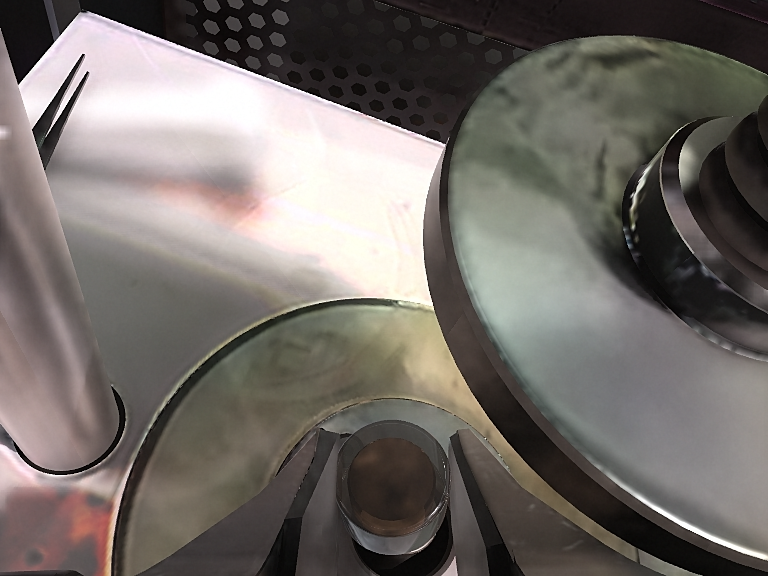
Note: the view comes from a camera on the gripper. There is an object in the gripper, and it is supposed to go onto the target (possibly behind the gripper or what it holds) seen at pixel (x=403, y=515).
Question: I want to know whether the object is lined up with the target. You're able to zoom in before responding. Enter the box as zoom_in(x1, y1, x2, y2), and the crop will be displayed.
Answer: zoom_in(260, 326, 510, 576)
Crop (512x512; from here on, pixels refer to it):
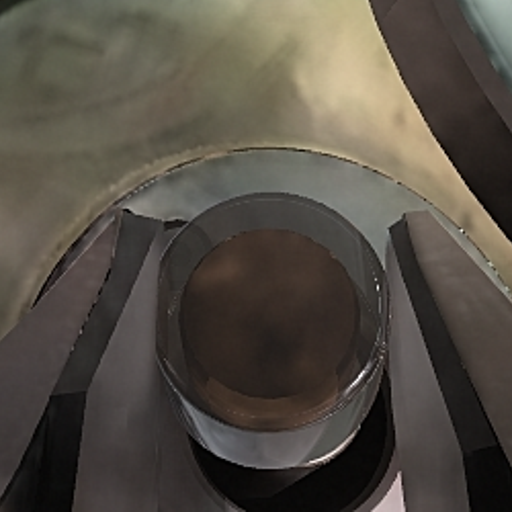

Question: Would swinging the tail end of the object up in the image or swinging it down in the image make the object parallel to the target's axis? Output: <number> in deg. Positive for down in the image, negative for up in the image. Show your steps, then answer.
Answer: Leading end at (270, 352)
10 mm back along its center line: (269, 324)
If it were straight, that would be at (292, 330)
The difference has a component of 5.4 px up in the image
At about 9.76 px/mm, that's 5.4 / 9.76 = 0.6 mm
Its tail end leans asin(0.6 / 10) = 3° that way, so its leading end points down in the image
Answer: 3

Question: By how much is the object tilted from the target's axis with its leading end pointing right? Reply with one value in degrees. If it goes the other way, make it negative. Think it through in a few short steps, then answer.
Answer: Leading end at (270, 352)
10 mm back along its center line: (269, 324)
If it were straight, that would be at (292, 330)
The difference has a component of 22.3 px left
At about 9.4 px/mm, that's 22.3 / 9.4 = 2.4 mm
Its tail end leans asin(2.4 / 10) = 14° that way, so its leading end points right
Answer: 14

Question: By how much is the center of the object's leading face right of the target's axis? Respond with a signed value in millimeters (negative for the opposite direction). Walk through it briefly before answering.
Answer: Leading end at (270, 352), target at (294, 387)
Gap along the axis ≈ 16.5 mm
Pushed straight on, it lands at (238, 383)
Its miss has a component of 56.0 px left
Scale that way ≈ 8.12 px/mm
Offset = 56.0 / 8.12 = 6.9 mm
Answer: -6.9

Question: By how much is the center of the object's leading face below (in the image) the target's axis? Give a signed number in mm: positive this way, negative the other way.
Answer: -0.1

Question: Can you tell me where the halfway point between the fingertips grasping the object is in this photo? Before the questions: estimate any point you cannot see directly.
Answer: (267, 204)

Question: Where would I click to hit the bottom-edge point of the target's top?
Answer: (295, 469)

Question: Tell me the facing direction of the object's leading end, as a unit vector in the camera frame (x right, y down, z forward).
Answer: [0.02, 0.55, 0.84]

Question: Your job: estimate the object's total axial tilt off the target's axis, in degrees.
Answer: 14°
